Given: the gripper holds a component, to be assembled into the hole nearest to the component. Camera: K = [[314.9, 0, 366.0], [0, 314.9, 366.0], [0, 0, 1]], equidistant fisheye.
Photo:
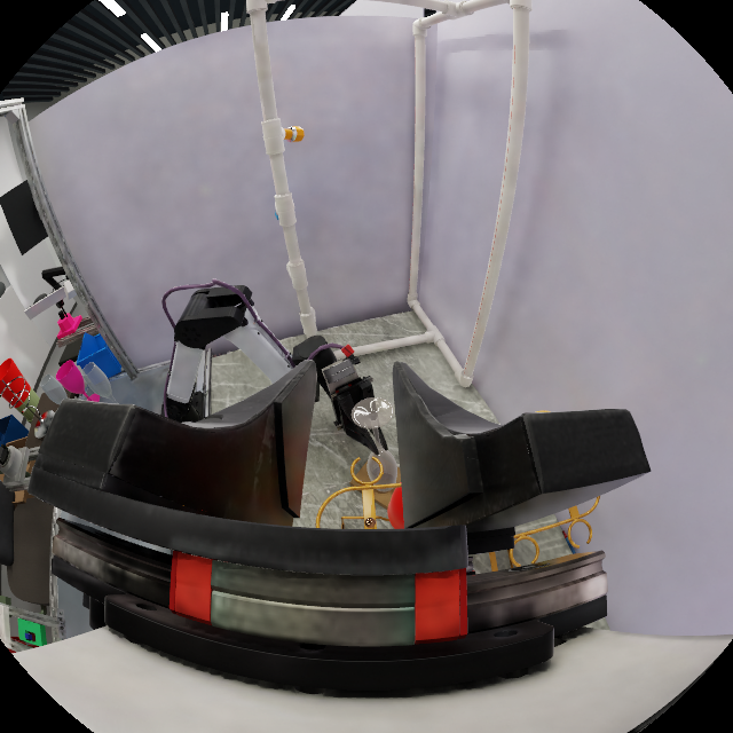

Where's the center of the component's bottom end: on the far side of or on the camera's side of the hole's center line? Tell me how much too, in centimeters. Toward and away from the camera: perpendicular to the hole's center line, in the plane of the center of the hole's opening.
Can't tell exactly from this view: somewhere between 1.00 cm to the camera's side and 0.20 cm to the far side. I'd look again from closer, or from another side.

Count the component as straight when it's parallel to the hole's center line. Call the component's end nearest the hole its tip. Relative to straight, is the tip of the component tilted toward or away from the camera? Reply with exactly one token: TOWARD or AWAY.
TOWARD

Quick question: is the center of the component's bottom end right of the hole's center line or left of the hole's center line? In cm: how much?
Unclear from this view: somewhere between 0.30 cm left and 0.80 cm right. A closer look or another angle would help.

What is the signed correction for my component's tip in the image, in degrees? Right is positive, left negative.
-8°

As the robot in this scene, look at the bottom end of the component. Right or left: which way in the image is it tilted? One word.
right
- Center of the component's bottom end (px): (384, 482)
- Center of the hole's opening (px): (382, 482)
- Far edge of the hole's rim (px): (383, 470)
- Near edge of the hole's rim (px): (381, 493)
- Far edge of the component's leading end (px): (385, 472)
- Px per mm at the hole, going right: 0.5
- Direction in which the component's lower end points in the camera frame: [0.12, 0.78, 0.62]

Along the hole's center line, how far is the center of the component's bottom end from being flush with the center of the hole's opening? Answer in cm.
Can't tell exactly at this size: probably 0.00 to 6.30 cm. A closer look would settle it.
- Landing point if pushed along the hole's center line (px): (384, 483)
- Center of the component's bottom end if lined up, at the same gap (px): (382, 480)
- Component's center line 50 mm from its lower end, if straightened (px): (385, 472)
